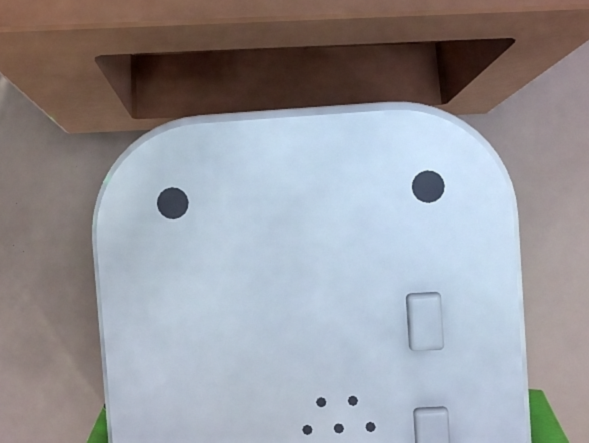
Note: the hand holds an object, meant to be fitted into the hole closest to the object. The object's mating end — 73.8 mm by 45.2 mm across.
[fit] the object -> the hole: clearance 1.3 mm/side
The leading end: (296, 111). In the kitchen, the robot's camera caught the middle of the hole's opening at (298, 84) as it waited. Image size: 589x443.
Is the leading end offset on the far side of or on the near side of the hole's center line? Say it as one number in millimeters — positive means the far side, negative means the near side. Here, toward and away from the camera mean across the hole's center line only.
-3.6

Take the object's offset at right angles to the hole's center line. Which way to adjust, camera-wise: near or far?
Far.

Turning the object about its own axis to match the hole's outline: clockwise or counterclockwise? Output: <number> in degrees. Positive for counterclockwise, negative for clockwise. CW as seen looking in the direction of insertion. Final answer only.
-7

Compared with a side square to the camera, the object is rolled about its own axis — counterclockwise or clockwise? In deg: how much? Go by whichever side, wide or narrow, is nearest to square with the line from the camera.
Counterclockwise, 1°

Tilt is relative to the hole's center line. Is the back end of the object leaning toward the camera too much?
No

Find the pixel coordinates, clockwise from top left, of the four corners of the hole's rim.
(91, 55), (520, 37), (445, 105), (133, 119)

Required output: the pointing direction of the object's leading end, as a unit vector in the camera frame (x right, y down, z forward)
[-0.07, -1.00, -0.04]

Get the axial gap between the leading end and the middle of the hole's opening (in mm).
6.6 mm

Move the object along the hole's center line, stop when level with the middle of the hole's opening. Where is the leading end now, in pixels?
(294, 79)

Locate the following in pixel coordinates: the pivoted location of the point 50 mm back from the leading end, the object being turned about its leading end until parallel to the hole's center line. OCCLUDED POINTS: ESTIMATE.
(313, 366)
